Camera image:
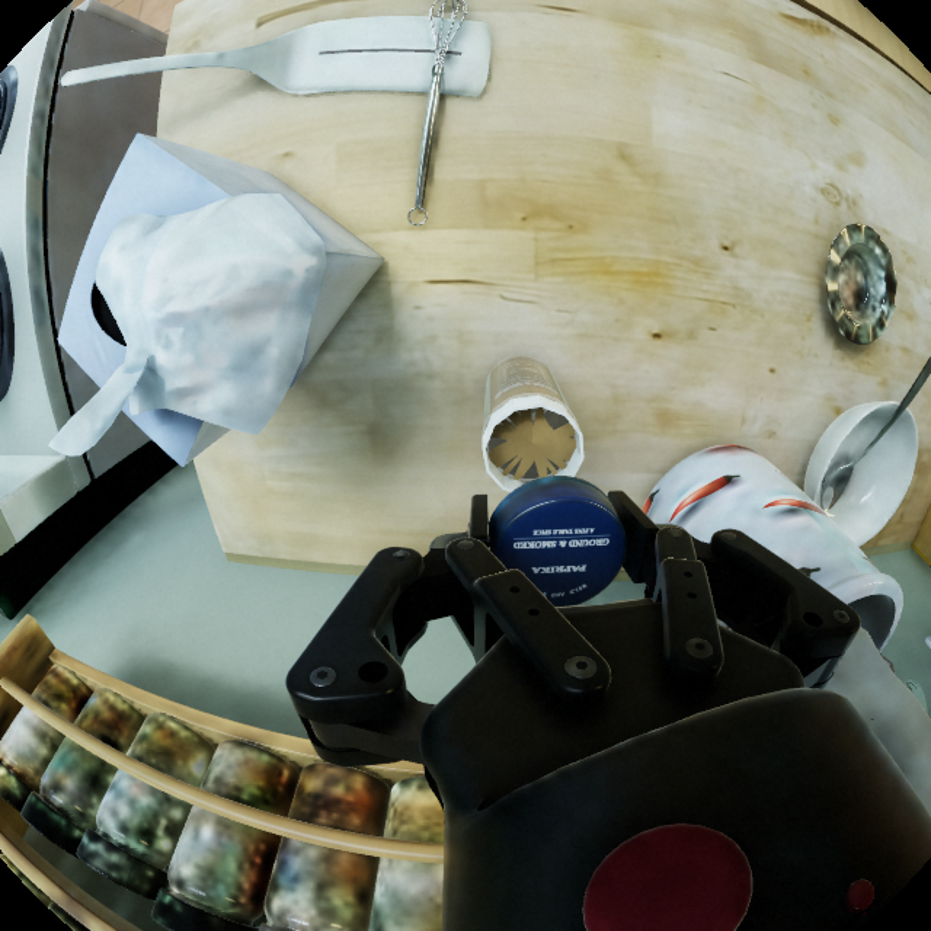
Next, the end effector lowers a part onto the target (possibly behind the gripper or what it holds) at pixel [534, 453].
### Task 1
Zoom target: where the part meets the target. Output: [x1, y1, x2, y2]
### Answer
[450, 350, 720, 620]
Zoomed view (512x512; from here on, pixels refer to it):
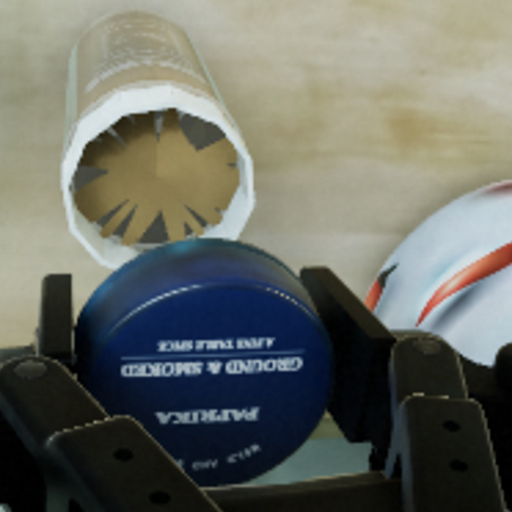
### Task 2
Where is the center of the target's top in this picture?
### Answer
(160, 195)
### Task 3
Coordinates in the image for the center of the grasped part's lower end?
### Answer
(195, 351)
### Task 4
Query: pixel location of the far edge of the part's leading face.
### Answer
(214, 443)
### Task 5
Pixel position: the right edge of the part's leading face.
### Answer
(315, 319)
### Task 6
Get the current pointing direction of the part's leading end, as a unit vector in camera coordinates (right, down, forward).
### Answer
[0.01, -0.41, 0.91]
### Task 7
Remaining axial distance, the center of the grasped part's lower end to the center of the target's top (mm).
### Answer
36 mm
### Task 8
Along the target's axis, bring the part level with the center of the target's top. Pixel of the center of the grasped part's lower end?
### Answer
(176, 263)
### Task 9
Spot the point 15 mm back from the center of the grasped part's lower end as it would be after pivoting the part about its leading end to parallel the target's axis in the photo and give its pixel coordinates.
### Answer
(205, 398)
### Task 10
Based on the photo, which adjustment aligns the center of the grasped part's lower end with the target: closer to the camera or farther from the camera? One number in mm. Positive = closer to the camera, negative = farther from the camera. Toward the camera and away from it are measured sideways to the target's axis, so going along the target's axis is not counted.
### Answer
19
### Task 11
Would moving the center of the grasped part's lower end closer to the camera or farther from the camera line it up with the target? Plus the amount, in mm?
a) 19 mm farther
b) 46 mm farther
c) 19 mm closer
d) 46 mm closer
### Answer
c
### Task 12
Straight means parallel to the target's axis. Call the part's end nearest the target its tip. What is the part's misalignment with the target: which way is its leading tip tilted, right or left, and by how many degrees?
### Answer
Left, 3 degrees
